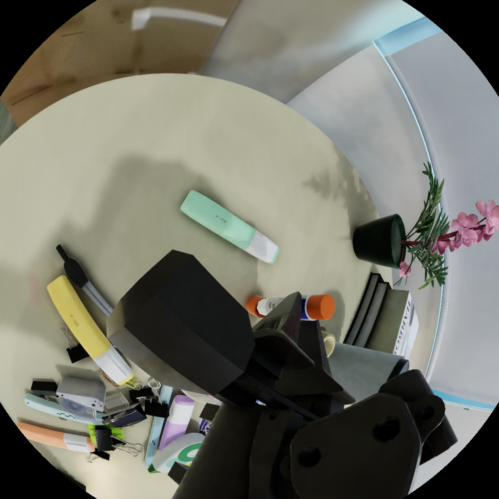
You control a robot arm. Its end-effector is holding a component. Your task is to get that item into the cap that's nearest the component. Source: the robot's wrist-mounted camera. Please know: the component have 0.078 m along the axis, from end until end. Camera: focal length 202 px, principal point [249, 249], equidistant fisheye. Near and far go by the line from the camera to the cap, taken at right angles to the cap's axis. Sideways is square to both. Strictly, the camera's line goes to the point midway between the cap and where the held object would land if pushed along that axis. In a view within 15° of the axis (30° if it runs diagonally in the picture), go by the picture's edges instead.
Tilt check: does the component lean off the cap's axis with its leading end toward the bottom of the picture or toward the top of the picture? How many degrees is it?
Down, 12°
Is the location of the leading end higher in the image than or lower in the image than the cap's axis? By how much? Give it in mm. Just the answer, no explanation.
Higher, 1 mm
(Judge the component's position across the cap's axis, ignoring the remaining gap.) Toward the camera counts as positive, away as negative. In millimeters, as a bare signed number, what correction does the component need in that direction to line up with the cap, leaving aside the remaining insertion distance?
-5
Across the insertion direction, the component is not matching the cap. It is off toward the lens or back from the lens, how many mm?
Toward the lens, 5 mm.
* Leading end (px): [263, 307]
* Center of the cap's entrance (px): [263, 308]
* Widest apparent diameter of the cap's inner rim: 18 px
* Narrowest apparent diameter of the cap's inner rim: 14 px
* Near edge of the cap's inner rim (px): [256, 305]
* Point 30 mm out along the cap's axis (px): [281, 315]
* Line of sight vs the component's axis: 35°
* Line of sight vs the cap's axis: 37°
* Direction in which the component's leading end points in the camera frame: [-0.52, 0.22, 0.83]
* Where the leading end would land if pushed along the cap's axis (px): [260, 305]
